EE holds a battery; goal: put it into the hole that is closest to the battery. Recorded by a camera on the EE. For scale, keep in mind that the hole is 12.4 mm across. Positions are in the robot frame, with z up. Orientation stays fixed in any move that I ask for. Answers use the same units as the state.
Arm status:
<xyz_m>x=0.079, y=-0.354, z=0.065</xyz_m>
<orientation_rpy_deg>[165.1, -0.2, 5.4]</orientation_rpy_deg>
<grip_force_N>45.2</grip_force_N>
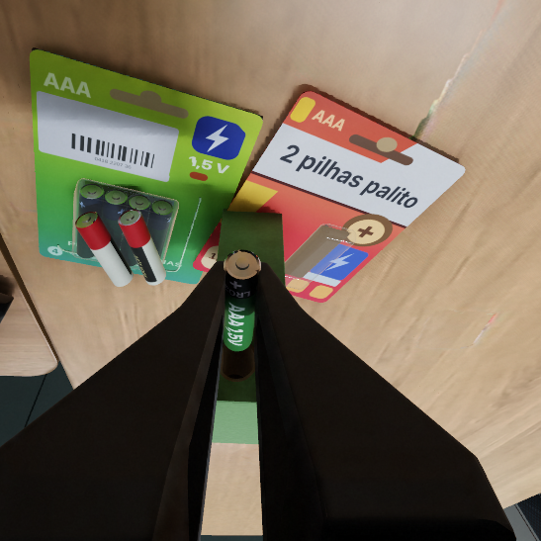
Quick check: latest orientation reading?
[165.1, -0.2, 5.4]
